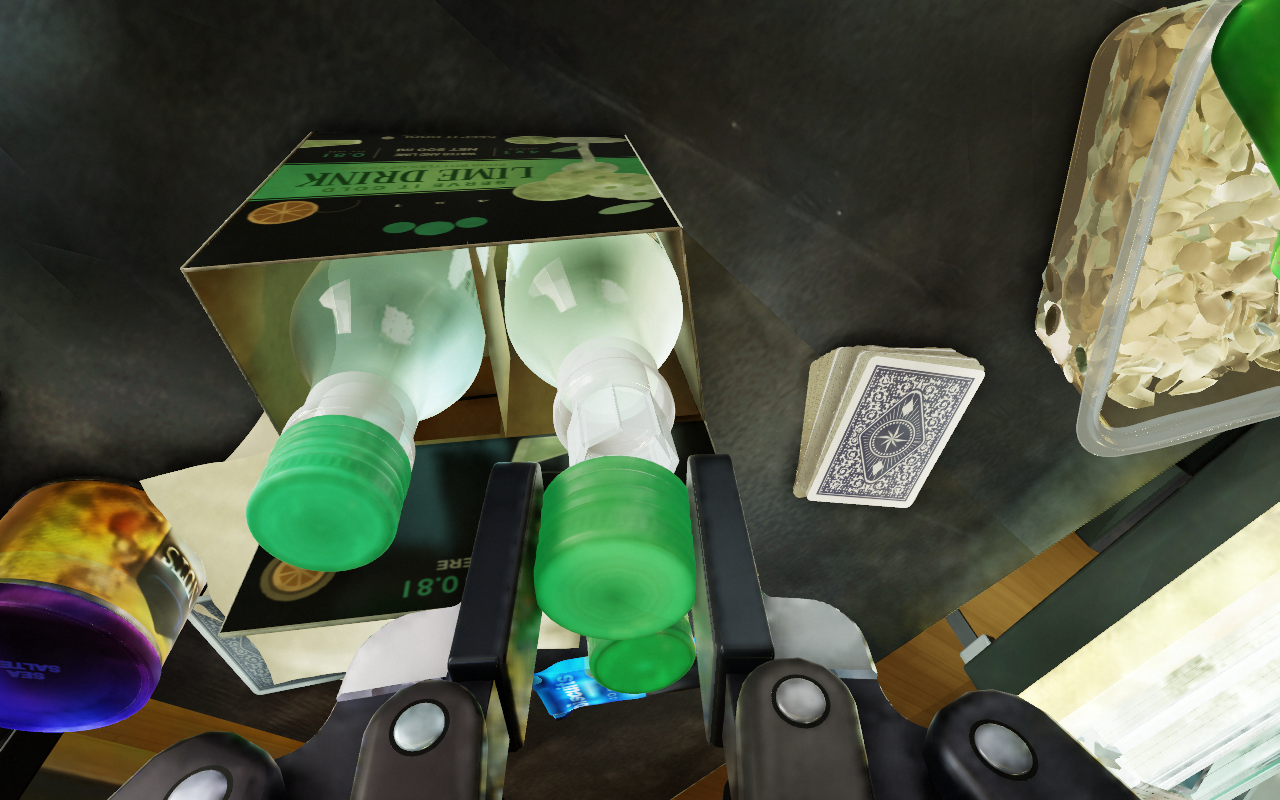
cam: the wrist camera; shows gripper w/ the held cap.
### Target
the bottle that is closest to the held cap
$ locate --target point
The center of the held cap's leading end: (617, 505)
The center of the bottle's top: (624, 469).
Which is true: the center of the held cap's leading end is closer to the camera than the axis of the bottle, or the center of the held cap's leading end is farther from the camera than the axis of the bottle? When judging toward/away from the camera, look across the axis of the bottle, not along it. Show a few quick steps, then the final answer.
Leading end at (617, 505), bottle at (624, 469)
Gap along the axis ≈ 11.9 mm
Pushed straight on, it lands at (609, 461)
Its miss has a component of 10.0 px closer to the camera
Scale that way ≈ 4.21 px/mm
Offset = 10.0 / 4.21 = 2.4 mm
=> closer

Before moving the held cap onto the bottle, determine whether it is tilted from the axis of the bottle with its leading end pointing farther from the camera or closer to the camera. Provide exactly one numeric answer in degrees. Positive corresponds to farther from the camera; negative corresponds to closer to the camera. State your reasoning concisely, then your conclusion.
If it were straight, the held cap would be seen about 43° from end-on
It's seen about 45° from end-on
Its tail end leans 45 - 43 = 2° farther from the camera, so its leading end points closer to the camera
=> -2

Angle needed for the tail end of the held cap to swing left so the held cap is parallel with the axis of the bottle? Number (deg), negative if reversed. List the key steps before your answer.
Leading end at (617, 505)
10 mm back along its center line: (616, 552)
If it were straight, that would be at (624, 549)
The difference has a component of 7.8 px left
At about 6.44 px/mm, that's 7.8 / 6.44 = 1.2 mm
Its tail end leans asin(1.2 / 10) = 7° that way, so its leading end points right
=> -7
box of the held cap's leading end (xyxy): [542, 449, 691, 555]
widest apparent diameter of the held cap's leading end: 149 px
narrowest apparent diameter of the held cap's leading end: 106 px
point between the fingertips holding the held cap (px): (617, 506)
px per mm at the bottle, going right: 5.4
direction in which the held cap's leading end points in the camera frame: [-0.02, -0.59, 0.81]
